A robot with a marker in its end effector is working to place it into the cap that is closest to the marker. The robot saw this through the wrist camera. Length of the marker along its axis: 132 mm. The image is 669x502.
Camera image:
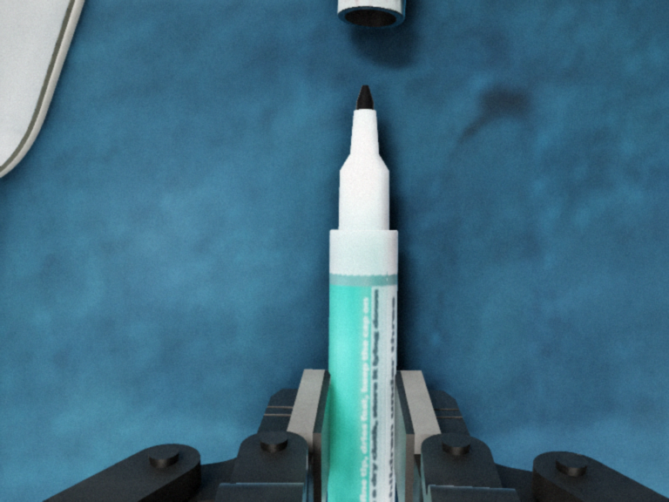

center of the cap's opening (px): (370, 18)
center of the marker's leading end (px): (365, 85)
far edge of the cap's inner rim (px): (369, 26)
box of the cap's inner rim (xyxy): [344, 9, 396, 26]
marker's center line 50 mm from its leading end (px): (363, 297)
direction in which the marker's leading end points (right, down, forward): [0.01, -1.00, -0.03]
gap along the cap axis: 16.4 mm
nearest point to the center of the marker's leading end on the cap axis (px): (365, 87)
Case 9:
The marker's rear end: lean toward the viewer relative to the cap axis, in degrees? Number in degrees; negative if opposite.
0
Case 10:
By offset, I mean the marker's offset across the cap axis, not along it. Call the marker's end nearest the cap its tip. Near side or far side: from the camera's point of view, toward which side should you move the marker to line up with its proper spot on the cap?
Far side
